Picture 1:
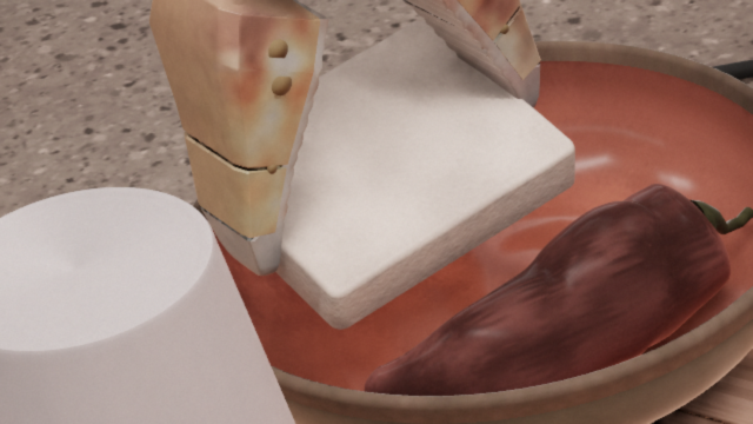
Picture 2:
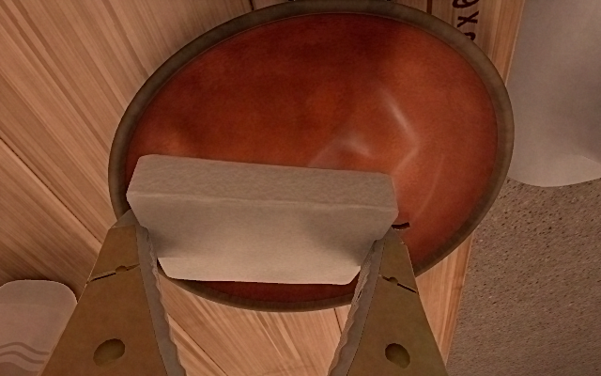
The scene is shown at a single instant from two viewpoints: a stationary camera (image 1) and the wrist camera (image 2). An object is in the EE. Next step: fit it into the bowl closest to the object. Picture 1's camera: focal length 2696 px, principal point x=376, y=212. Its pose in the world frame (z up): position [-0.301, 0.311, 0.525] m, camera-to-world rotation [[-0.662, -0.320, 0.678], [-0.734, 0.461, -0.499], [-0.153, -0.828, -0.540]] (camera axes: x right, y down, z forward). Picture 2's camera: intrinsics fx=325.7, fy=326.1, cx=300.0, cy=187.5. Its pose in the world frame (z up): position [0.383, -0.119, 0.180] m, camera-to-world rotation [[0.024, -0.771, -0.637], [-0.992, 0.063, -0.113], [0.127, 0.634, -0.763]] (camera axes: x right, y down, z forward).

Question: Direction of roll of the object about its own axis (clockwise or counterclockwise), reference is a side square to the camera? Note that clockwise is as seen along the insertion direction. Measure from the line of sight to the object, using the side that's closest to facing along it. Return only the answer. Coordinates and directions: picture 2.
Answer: clockwise

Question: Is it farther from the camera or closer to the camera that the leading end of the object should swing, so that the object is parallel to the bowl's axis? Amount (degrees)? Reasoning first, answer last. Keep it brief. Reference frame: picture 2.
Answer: Leading end at x=267, y=214
10 mm back along its center line: x=266, y=234
If it were straight, that would be at x=268, y=230
The difference has a component of 3.8 px farther from the camera
At about 1.56 px/mm, that's 3.8 / 1.56 = 2.4 mm
Its back end leans asin(2.4 / 10) = 14° that way, so its leading end points closer to the camera
So: farther, 14°

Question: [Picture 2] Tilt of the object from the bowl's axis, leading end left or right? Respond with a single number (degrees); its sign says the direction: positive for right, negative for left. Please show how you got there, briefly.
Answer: Leading end at x=267, y=214
10 mm back along its center line: x=266, y=234
If it were straight, that would be at x=268, y=230
The difference has a component of 3.0 px left
At about 2.27 px/mm, that's 3.0 / 2.27 = 1.3 mm
Its back end leans asin(1.3 / 10) = 7° that way, so its leading end points right
So: 7

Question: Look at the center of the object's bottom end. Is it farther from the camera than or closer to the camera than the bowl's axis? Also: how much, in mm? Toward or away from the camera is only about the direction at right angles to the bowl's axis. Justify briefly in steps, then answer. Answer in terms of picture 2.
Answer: Picture 2: leading end at x=267, y=214, bowl at x=320, y=211
Picture 1: leading end at x=384, y=189, bowl at x=489, y=203
Let g be the gap along the axis, d the offset away from picture 2's camera, and s the offset to the right in picture 2
s ≈ -26.5 mm
In picture 2 it looks -4.4 mm out along the axis: 0.71 g + 0.7 d + 0.07 s = -4.4
In picture 1 it looks 9.6 mm out along the axis: 0.84 g - 0.37 d + 0.4 s = 9.6
Solving: g = 15.5 mm, d = -19.4 mm
So: closer, 19.4 mm
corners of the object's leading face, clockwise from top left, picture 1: x=192, y=192, x=426, y=54, x=578, y=185, x=339, y=336
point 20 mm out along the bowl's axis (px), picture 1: x=481, y=150
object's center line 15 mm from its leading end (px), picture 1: x=382, y=156
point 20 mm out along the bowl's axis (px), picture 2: x=327, y=239
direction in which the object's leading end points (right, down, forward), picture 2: [-0.02, -0.82, 0.58]
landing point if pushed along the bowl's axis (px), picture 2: x=265, y=193
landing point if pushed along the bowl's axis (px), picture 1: x=392, y=229
